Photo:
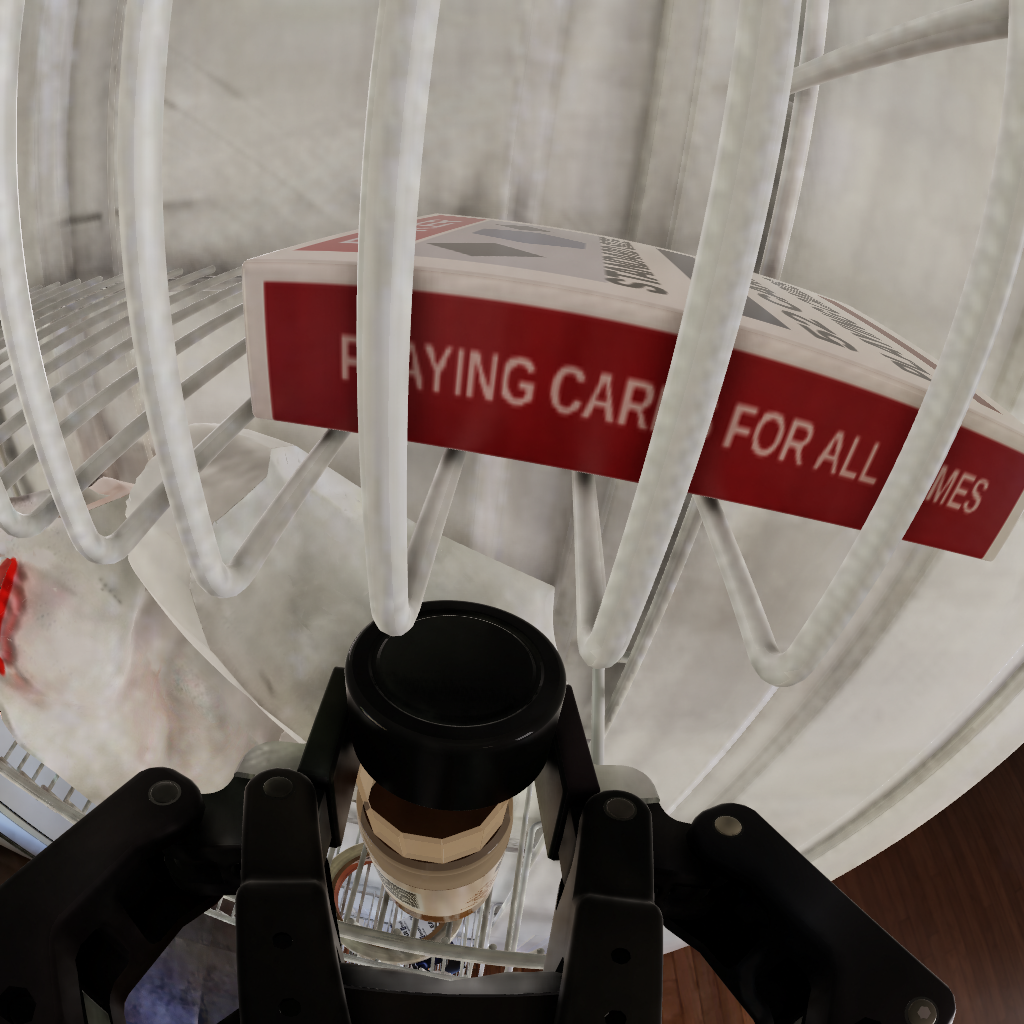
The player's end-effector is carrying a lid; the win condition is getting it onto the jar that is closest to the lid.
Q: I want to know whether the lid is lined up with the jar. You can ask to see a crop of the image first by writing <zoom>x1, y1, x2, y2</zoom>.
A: <zoom>240, 570, 580, 910</zoom>
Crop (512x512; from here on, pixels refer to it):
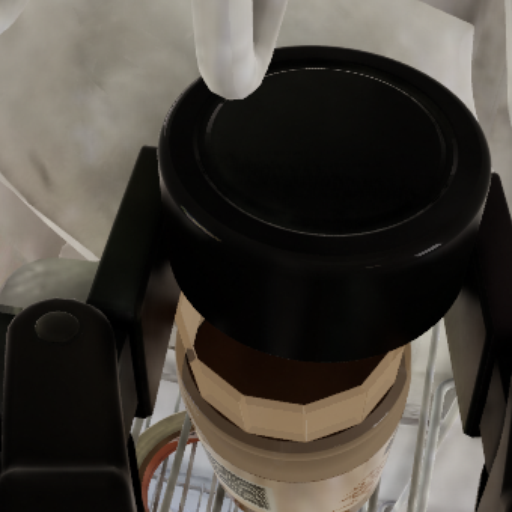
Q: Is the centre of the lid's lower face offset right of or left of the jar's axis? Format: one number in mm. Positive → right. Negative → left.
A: 3.8
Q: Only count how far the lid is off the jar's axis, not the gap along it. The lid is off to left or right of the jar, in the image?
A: Right
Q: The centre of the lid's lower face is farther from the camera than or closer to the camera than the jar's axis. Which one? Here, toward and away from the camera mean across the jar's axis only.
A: farther
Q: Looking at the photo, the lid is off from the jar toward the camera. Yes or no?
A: No
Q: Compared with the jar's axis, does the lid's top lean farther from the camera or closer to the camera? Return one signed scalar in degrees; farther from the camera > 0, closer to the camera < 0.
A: 10
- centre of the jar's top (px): [292, 303]
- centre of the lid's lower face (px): [318, 238]
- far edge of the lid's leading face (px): [319, 140]
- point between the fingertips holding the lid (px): [318, 208]
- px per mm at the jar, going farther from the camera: 5.4
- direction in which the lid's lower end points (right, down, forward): [-0.12, 0.90, 0.41]
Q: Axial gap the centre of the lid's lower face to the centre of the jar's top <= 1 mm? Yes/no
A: no
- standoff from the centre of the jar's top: 15.9 mm
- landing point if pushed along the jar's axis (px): [315, 287]
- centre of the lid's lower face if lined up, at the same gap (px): [291, 256]
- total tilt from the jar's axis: 10 deg
